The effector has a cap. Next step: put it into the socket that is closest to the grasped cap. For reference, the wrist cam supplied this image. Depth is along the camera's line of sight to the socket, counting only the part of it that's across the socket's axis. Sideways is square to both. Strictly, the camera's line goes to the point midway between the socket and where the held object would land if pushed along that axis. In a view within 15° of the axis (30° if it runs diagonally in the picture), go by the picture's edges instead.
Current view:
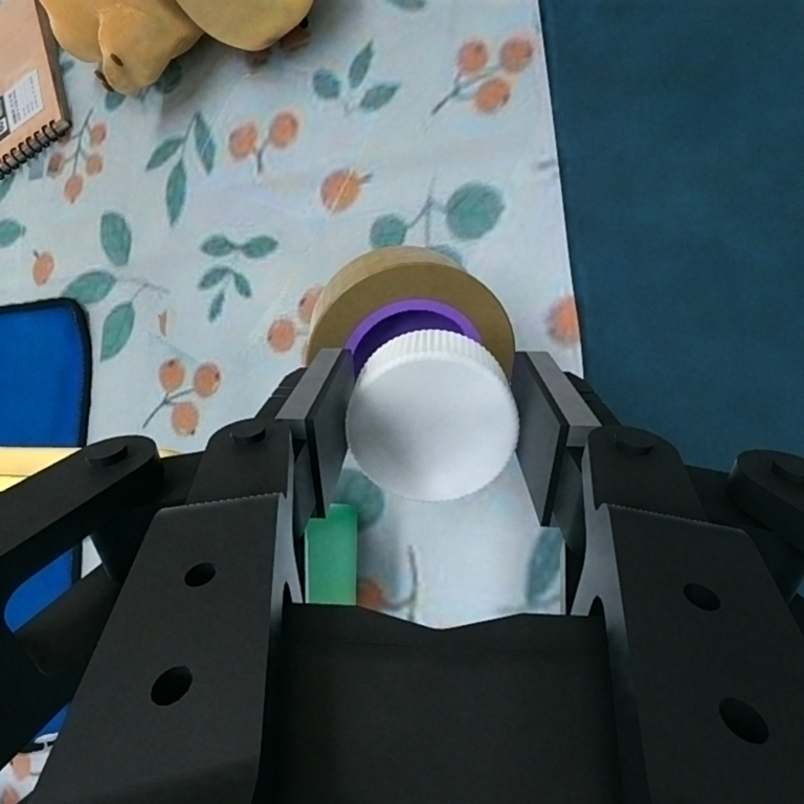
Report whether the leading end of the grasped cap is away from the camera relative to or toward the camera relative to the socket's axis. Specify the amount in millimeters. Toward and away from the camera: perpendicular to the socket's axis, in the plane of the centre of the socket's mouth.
3.5 mm toward
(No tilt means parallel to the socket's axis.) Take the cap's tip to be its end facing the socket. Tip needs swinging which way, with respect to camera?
Toward the camera.
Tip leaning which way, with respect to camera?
Away from the camera.
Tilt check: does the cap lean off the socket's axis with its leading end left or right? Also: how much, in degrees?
10° right
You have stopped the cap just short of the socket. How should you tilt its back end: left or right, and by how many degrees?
Right, 10°
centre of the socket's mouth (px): (413, 371)
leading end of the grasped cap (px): (430, 404)
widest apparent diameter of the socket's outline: 127 px
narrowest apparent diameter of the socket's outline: 113 px
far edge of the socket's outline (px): (433, 420)
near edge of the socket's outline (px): (391, 314)
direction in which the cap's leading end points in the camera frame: [0.06, -0.44, 0.90]
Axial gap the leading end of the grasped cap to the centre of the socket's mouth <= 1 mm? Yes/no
no
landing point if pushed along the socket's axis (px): (413, 361)
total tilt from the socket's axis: 12°
